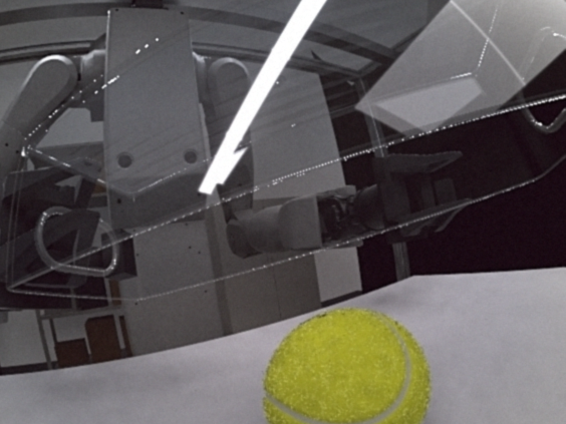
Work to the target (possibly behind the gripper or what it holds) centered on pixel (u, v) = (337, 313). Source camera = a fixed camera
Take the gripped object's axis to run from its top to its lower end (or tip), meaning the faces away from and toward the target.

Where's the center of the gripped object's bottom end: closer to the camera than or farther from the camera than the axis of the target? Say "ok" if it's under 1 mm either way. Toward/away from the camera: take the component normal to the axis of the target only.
Closer

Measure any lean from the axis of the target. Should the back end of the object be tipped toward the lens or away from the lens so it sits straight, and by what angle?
Toward the lens, 12°

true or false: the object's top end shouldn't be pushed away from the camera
true

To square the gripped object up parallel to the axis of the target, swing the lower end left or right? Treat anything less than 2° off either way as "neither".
Left

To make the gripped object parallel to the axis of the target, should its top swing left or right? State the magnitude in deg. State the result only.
6° right

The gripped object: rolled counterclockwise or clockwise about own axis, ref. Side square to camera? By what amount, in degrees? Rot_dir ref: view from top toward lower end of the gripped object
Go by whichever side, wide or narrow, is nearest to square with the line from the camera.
3° clockwise

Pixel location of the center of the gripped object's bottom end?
(325, 225)

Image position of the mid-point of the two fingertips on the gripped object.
(91, 185)

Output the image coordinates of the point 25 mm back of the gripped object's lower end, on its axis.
(306, 164)

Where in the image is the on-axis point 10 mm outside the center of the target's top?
(334, 287)

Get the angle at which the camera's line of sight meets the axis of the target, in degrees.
76

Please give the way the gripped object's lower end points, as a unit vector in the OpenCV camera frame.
[0.20, 0.94, -0.28]

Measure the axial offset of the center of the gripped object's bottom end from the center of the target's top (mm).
33.0

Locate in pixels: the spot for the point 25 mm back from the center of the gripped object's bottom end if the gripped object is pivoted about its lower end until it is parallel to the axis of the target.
(312, 157)

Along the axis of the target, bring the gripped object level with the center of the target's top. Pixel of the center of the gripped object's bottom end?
(338, 315)
